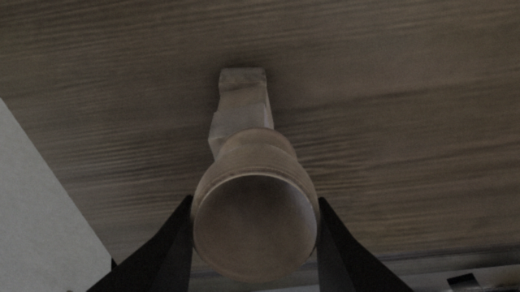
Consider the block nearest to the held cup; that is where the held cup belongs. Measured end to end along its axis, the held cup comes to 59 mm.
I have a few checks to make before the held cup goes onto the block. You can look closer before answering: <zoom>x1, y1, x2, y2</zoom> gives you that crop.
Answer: <zoom>130, 12, 410, 292</zoom>
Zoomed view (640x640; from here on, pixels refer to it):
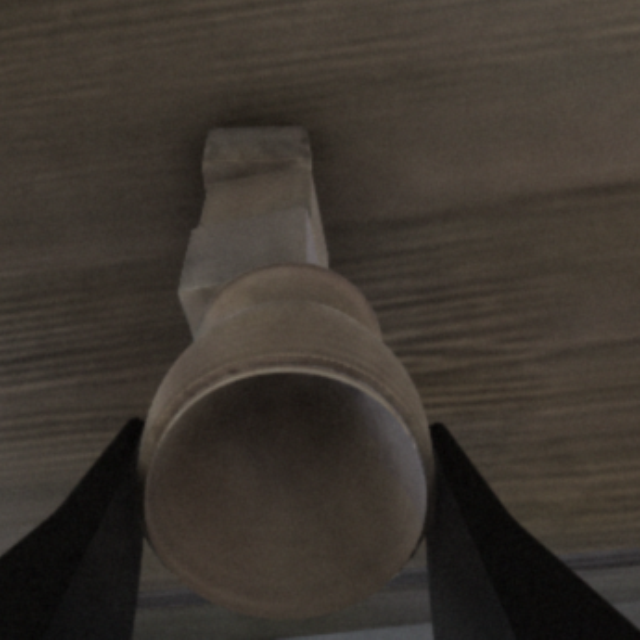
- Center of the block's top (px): (256, 334)
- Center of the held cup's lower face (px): (287, 350)
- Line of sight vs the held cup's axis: 23°
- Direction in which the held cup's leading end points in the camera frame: [0.00, -0.35, 0.94]
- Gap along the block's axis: 6 mm
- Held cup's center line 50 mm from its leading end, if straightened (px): (280, 532)
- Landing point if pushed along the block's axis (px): (288, 332)

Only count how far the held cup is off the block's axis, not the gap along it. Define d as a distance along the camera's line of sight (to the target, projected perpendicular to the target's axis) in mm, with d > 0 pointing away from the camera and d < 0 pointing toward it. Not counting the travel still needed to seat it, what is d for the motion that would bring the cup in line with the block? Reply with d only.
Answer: 1

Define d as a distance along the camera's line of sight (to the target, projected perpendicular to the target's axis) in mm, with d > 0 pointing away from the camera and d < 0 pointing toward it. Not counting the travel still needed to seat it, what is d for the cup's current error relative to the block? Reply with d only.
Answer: -1

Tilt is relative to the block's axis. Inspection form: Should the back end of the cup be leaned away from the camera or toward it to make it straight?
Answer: The back end should be leaned 14° away from the camera.

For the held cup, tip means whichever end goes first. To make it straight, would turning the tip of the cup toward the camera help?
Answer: Yes
